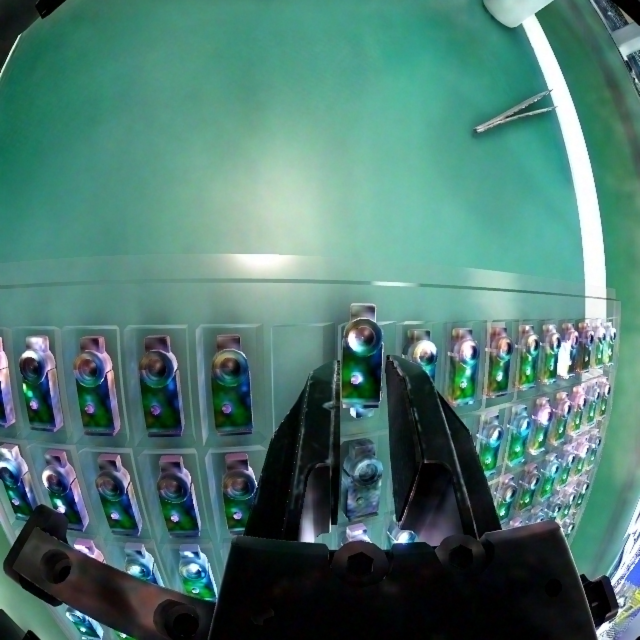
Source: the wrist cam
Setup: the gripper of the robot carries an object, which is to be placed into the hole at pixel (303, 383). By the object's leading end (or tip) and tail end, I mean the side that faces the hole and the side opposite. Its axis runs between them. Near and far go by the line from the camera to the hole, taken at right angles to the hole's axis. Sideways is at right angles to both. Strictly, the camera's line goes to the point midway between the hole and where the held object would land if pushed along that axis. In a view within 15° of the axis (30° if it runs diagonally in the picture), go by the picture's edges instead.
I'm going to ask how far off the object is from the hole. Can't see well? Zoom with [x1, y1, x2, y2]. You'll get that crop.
[180, 210, 530, 560]
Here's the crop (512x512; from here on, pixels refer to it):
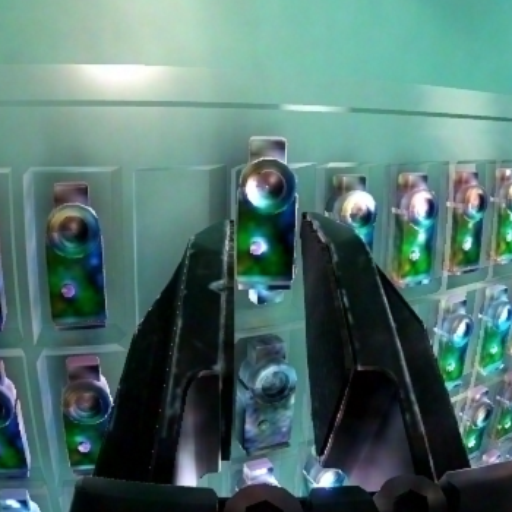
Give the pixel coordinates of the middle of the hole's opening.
(181, 254)
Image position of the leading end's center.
(265, 209)
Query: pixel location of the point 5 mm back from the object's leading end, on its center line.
(266, 214)
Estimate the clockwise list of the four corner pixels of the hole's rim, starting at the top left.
(132, 165), (226, 164), (224, 331), (137, 340)
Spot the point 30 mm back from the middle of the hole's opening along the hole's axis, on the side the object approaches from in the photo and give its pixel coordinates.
(224, 294)
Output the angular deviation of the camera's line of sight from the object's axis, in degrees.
13
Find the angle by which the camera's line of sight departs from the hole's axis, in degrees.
20
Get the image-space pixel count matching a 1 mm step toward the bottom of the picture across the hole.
4.4
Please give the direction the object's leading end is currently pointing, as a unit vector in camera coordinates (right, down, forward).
[0.07, -0.12, 0.99]
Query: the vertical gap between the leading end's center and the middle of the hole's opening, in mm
4.7
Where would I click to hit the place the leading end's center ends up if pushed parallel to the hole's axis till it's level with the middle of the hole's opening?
(257, 206)
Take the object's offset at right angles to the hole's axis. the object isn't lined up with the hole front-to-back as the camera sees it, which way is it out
back, away from the camera
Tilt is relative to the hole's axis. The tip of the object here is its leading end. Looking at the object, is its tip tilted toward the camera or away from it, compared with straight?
away
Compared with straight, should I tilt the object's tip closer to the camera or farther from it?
Closer to the camera.
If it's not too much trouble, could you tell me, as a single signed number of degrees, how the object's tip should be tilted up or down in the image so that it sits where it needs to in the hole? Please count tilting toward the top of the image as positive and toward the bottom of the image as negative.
-14°
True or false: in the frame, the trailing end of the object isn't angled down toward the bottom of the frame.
False
